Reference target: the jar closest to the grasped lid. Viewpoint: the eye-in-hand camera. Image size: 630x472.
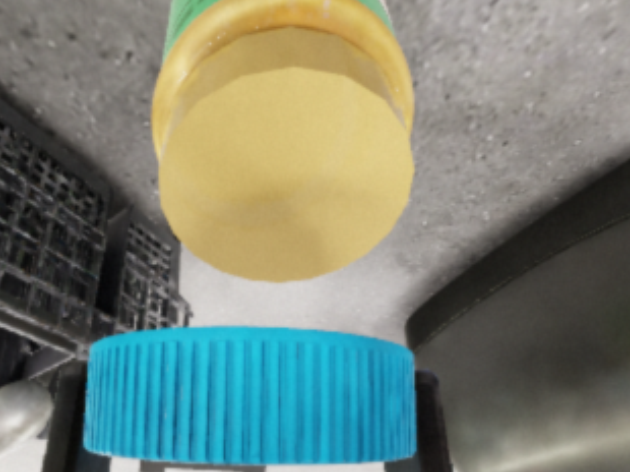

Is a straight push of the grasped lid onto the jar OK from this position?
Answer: Not yet. Swing the grasped lid's tail end 3° to the right and 19° nearer to the camera, pivoting on its leading end. Move the grasped lid 9.1 mm to the right and 6.2 mm nearer to the camera. Then guide it straight on.
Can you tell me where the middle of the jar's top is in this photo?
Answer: (284, 204)
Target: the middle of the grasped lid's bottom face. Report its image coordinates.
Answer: (252, 359)
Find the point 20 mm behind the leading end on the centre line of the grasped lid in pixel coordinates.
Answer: (250, 445)
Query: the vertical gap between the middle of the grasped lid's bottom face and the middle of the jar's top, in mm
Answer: 43.6 mm
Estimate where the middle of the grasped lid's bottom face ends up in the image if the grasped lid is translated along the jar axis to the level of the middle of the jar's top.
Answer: (251, 223)
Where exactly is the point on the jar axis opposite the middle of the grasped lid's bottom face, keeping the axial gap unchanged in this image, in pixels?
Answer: (291, 345)
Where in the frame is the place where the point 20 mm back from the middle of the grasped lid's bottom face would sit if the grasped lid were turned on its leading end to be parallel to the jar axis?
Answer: (253, 441)
